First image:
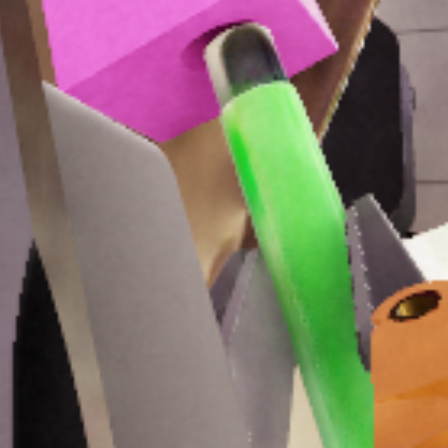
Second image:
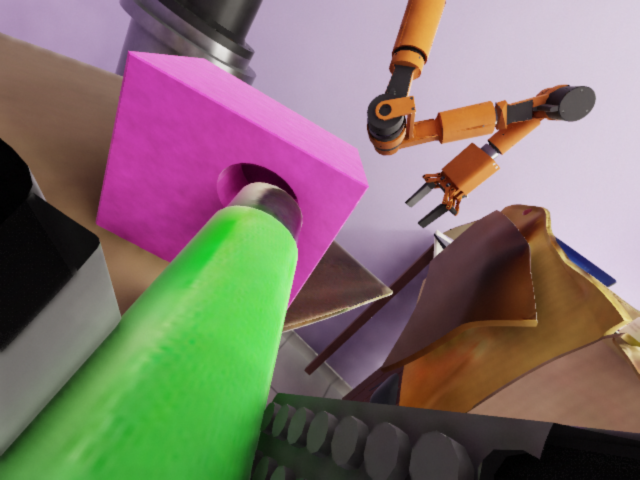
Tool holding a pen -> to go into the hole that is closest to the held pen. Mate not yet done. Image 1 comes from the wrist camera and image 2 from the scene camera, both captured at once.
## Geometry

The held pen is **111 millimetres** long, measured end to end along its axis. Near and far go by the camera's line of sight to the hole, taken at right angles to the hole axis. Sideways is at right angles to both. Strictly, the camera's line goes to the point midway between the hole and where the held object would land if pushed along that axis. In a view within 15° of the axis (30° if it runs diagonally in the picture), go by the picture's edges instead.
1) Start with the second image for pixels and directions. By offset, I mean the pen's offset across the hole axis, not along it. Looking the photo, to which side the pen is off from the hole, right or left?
Right
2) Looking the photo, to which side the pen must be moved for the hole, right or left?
Left
